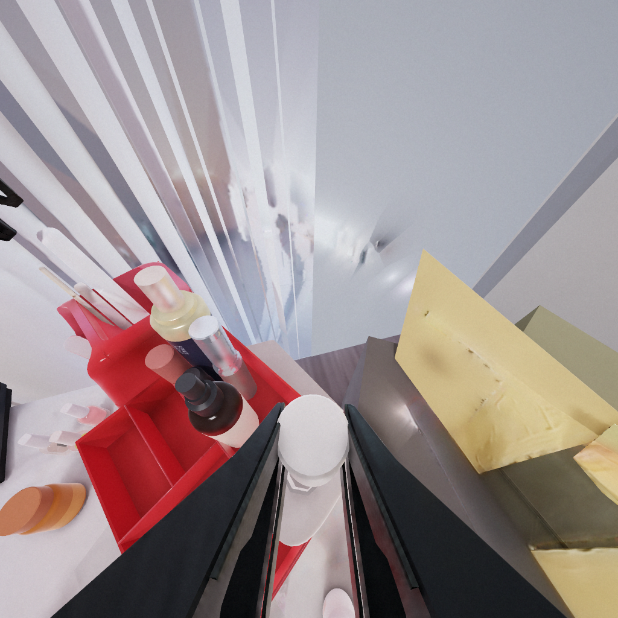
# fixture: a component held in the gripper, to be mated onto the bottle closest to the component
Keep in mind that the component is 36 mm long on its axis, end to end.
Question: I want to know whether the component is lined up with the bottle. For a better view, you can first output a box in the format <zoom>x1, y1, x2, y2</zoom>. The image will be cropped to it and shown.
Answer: <zoom>240, 380, 390, 530</zoom>
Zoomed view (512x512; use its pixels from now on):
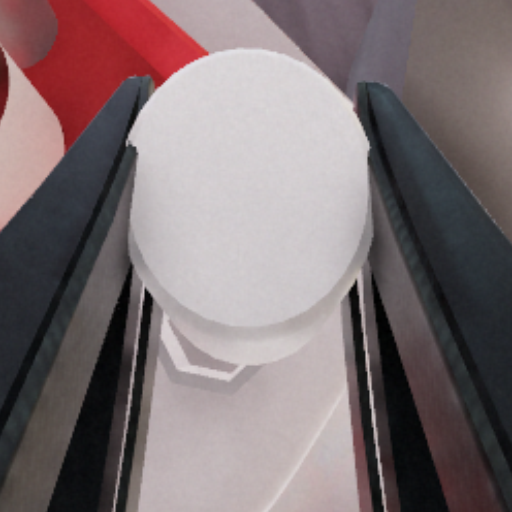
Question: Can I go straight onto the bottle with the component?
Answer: No. Tilt the component's upper end 3 degrees toward the bottom of the picture, pivoting on its leading end. Shift the component 4.6 mm left and 5.9 mm toward the bottom of the picture. Then push it straight on.
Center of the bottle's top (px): [215, 297]
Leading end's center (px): [248, 238]
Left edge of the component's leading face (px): [150, 238]
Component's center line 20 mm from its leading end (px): [247, 208]
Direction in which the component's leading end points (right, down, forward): [0.02, 0.66, 0.75]
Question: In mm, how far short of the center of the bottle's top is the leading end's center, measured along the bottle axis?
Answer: Unclear from nearly end-on: probably 2 to 16 mm. A look from the side would settle it.
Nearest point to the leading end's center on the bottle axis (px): [213, 293]
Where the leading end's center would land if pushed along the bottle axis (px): [247, 246]
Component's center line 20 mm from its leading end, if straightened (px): [250, 218]
